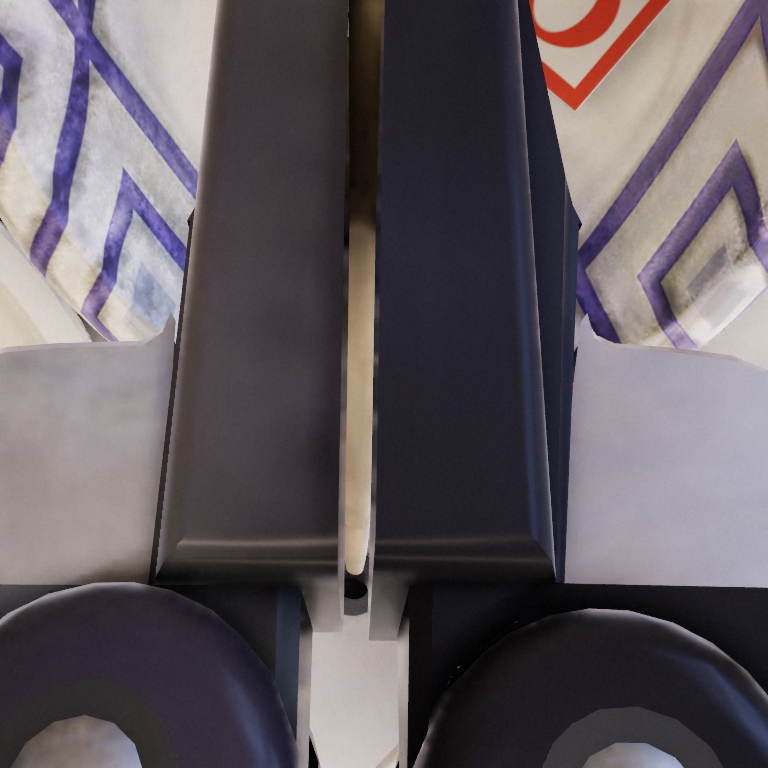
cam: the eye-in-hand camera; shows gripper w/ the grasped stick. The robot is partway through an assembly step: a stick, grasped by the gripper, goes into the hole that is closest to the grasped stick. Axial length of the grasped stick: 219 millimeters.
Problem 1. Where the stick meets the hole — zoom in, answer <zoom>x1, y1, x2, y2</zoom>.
<zoom>300, 520, 400, 620</zoom>
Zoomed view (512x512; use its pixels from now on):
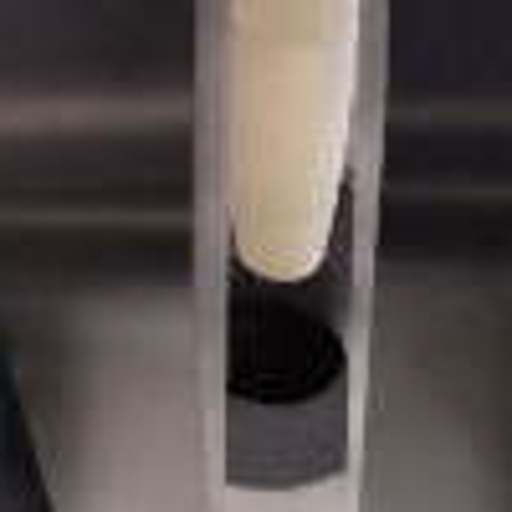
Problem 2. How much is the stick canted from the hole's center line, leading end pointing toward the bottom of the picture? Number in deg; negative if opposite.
-1
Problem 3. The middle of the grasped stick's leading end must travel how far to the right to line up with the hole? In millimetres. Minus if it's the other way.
-0.4
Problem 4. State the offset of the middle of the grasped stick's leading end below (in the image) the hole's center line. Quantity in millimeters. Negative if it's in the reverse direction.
-2.4
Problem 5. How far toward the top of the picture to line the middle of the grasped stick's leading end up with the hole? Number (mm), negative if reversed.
-2.4
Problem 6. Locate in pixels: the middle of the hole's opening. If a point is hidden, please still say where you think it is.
(270, 323)
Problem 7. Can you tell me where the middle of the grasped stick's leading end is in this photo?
(280, 246)
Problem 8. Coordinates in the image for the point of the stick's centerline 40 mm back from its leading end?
(287, 60)
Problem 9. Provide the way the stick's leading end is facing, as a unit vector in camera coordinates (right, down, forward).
[-0.04, 0.37, 0.93]
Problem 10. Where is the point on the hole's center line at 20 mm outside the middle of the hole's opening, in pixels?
(272, 244)
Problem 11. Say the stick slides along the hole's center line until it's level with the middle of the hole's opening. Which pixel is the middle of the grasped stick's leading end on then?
(279, 272)
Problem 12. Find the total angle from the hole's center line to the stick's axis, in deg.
1°
